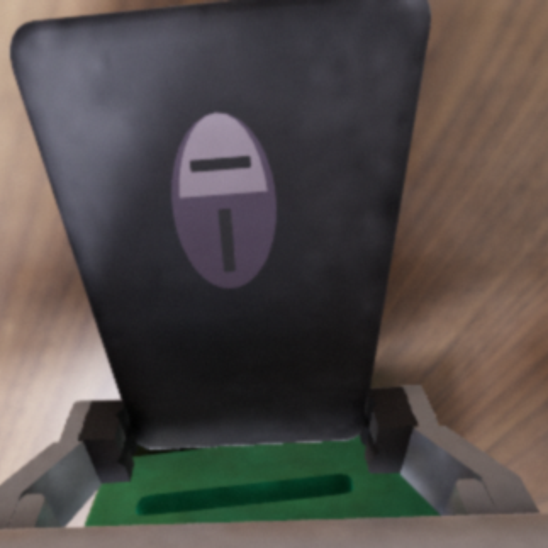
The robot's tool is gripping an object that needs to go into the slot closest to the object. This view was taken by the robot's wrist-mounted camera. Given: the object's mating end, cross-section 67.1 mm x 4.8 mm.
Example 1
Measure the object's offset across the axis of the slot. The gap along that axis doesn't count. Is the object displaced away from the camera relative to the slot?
No
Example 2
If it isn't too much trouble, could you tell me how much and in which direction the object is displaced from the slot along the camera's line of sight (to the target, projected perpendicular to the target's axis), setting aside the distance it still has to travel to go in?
2.8 mm toward the camera
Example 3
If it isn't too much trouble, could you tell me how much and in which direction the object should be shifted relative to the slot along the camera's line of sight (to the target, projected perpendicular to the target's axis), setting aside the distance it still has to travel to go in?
2.8 mm away from the camera
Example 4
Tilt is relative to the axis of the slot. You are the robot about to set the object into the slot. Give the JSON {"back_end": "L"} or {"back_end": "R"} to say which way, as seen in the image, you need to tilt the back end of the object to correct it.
{"back_end": "L"}
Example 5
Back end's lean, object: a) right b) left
a
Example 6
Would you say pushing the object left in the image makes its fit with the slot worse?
No
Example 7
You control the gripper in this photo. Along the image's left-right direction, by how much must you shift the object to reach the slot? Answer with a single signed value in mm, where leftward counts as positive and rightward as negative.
+4.9 mm
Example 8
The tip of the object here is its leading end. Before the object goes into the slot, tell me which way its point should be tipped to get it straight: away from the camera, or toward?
Toward
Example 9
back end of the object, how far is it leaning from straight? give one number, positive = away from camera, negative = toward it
-12°
